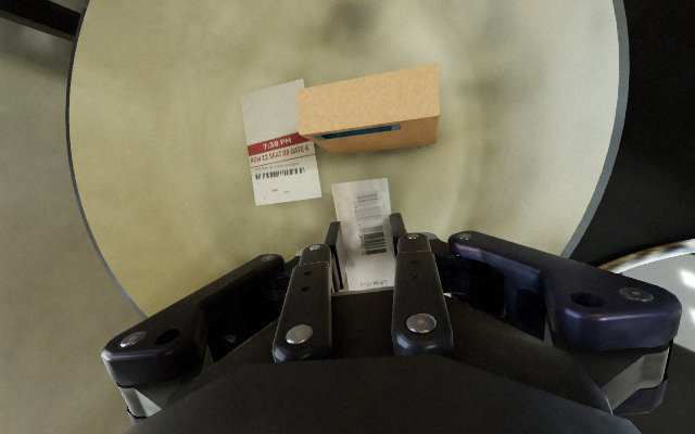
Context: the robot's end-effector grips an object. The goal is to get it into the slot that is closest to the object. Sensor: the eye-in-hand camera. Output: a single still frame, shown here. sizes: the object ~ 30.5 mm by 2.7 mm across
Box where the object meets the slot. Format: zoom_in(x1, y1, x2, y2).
zoom_in(210, 60, 490, 340)
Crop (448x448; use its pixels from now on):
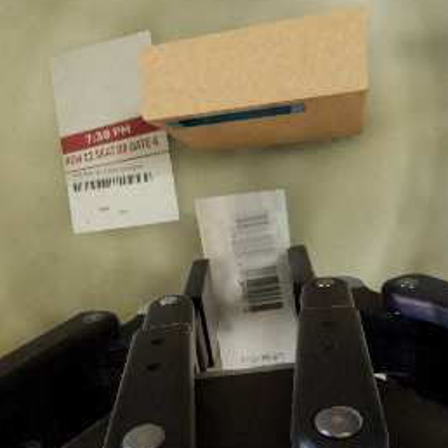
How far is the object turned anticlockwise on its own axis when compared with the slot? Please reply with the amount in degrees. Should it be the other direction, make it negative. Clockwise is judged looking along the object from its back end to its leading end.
-10
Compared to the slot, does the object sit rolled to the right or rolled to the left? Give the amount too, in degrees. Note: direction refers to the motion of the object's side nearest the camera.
right, 10°
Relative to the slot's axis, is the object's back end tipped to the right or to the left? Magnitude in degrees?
right, 4°
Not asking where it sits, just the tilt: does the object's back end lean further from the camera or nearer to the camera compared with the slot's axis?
further
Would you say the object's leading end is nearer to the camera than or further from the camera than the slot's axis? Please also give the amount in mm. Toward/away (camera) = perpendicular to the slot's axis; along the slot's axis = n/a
further, 10 mm
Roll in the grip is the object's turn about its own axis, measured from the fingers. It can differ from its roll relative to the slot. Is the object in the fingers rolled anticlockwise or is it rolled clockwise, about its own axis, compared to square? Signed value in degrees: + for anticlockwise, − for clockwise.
2
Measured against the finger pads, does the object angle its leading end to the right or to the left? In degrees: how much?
0°
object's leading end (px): (238, 193)
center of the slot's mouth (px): (234, 116)
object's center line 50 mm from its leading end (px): (256, 335)
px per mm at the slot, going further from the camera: 0.9
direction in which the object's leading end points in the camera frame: [-0.13, -0.98, -0.12]
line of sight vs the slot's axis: 75°
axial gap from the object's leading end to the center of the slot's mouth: 23 mm
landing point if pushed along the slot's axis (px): (235, 124)
